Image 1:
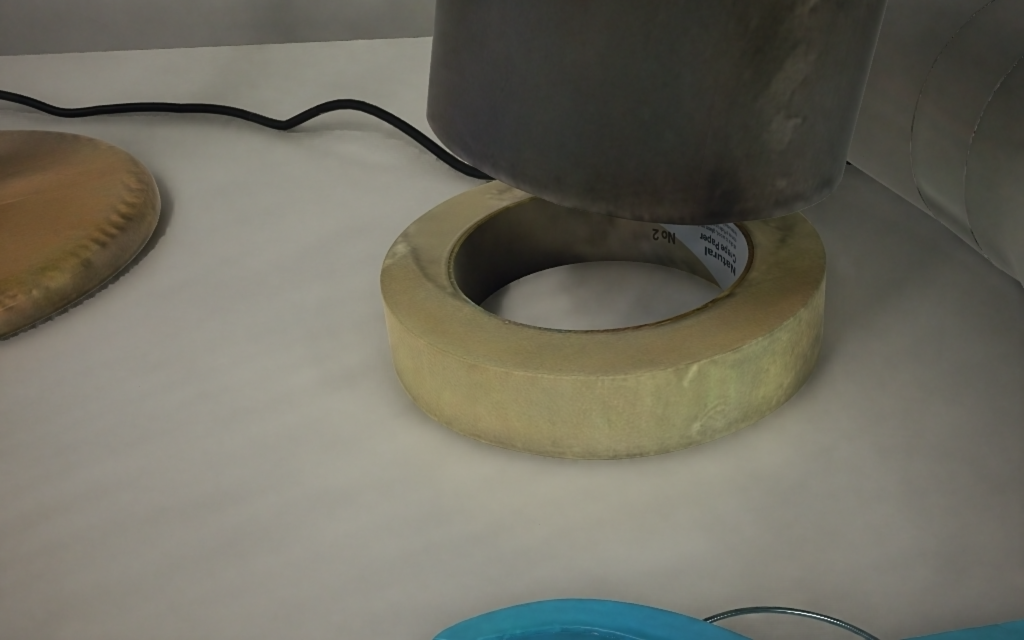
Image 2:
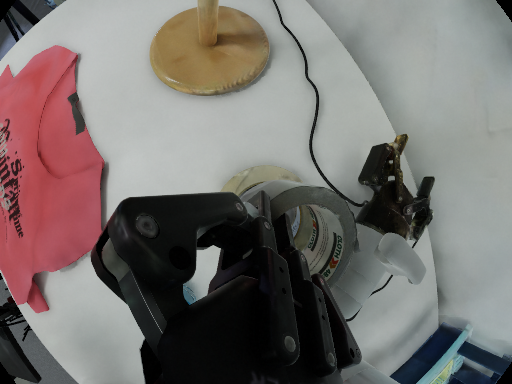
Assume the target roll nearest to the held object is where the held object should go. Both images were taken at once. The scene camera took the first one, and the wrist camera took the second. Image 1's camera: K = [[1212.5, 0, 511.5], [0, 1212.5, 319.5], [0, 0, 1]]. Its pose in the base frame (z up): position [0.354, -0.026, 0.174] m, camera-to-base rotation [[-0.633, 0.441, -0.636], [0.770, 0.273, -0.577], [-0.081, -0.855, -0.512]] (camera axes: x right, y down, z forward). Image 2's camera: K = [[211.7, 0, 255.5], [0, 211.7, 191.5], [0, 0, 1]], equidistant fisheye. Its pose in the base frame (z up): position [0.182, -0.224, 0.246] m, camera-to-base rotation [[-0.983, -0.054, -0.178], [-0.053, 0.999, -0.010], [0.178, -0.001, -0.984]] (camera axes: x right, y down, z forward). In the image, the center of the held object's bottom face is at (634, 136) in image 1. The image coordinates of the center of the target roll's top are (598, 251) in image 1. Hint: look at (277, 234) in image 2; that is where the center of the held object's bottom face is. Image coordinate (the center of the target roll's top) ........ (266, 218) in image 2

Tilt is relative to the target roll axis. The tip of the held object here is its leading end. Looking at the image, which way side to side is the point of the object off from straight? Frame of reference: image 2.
Left

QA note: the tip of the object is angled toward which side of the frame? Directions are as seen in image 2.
Left

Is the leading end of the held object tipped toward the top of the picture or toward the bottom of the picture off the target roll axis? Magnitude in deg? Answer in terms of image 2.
up, 8°

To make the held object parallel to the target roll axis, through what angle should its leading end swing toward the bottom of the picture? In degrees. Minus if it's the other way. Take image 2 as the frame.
8

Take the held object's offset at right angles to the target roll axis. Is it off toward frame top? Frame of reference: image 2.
No

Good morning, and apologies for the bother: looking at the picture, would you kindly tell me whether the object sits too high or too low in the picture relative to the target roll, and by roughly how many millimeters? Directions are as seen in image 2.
Too low, by 10.8 mm

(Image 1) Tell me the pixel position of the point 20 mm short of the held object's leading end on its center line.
(648, 57)

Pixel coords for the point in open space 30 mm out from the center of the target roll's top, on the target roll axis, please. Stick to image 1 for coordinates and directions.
(592, 146)

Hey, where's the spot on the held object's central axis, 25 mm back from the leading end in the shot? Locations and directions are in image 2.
(289, 243)

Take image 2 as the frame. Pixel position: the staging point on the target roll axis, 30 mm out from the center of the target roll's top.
(273, 222)

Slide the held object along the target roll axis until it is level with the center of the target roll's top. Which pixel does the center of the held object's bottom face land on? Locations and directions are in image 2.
(269, 228)

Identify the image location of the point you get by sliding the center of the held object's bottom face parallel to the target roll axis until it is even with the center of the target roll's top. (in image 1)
(638, 256)

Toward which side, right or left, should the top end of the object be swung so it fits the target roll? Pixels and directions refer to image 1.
left

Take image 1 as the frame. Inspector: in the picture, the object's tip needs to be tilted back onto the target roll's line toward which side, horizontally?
Right
